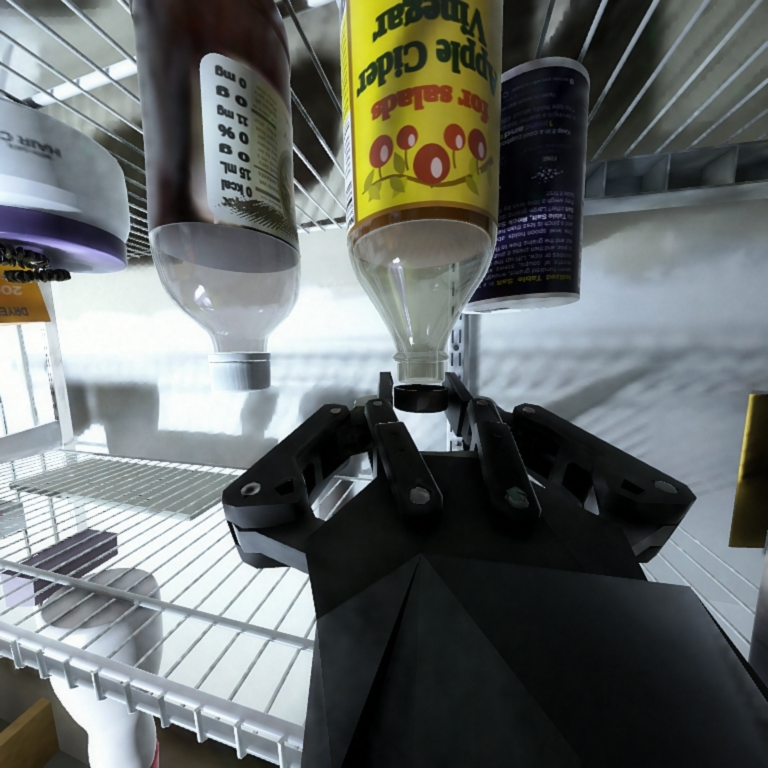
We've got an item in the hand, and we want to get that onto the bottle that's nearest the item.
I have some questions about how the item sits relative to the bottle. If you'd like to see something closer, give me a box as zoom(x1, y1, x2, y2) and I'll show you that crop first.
zoom(360, 340, 460, 440)
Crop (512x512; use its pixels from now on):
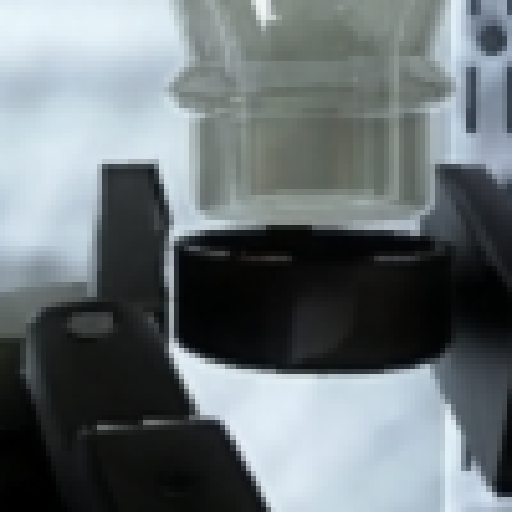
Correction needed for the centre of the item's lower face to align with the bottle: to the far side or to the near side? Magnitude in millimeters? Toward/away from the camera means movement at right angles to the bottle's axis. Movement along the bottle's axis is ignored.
Can't tell exactly from this view: somewhere between 24.0 mm to the near side and 4.0 mm to the near side. I'd look again from closer, or from another side.
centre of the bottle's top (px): (309, 213)
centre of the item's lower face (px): (312, 241)
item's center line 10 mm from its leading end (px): (310, 333)
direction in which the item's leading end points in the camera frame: [0.00, -0.99, -0.12]
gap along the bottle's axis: 4.1 mm
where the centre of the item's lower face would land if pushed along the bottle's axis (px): (312, 203)
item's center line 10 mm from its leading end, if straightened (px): (312, 333)
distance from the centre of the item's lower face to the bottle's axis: 9.1 mm
